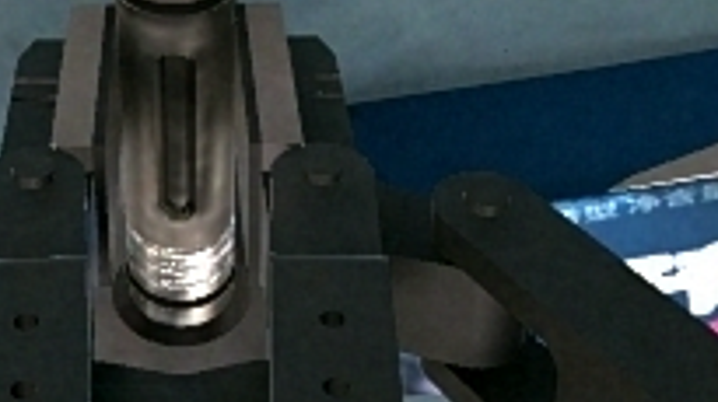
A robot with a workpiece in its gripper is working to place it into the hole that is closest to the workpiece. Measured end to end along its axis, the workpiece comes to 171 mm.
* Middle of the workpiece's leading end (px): (181, 288)
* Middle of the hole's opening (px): (181, 290)
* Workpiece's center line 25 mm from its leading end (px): (179, 186)
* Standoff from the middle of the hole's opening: 1 mm
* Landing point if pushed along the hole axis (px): (181, 293)
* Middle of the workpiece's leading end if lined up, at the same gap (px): (181, 286)
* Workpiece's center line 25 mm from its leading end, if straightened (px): (178, 179)

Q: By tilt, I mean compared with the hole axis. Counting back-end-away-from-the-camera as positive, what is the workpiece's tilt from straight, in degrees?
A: -3 degrees

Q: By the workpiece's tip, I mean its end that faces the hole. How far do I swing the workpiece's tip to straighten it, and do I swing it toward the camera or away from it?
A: 3°, toward the camera

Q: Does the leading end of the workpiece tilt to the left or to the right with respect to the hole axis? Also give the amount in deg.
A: 0°

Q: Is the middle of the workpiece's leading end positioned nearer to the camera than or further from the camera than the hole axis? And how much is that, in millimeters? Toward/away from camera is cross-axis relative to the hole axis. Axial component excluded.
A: 1 mm nearer
